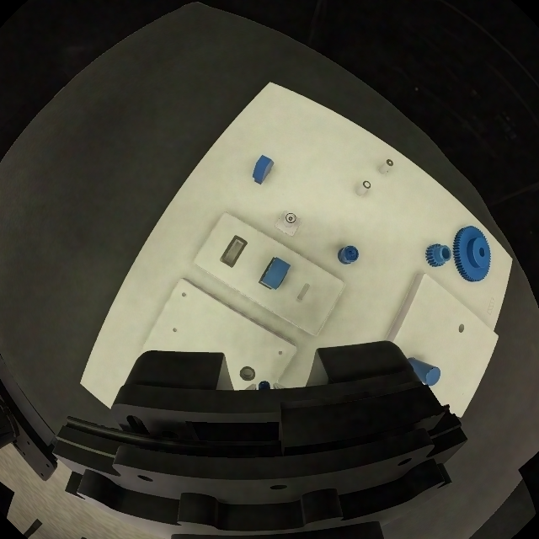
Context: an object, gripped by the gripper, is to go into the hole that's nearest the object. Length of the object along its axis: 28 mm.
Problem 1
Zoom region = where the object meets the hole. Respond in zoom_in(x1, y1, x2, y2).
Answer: zoom_in(220, 330, 320, 430)
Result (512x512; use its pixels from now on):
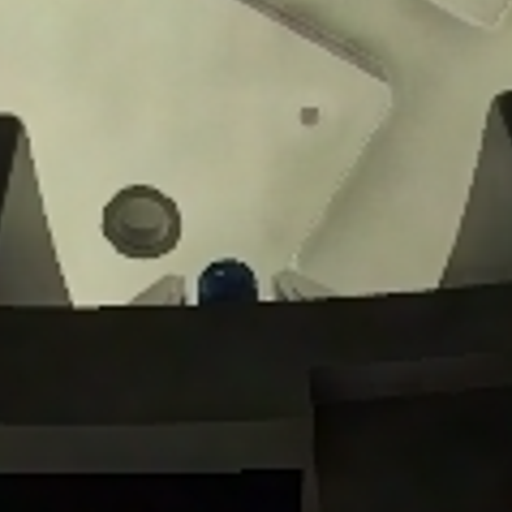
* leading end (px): (227, 282)
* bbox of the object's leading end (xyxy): [197, 257, 256, 308]
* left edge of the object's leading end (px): (197, 282)
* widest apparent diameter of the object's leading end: 59 px
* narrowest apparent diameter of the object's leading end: 51 px
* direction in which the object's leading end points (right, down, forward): [-0.05, 0.00, 1.00]
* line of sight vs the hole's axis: 19°
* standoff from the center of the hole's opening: 23.9 mm
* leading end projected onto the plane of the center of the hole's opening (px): (222, 229)
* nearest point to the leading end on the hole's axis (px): (135, 276)
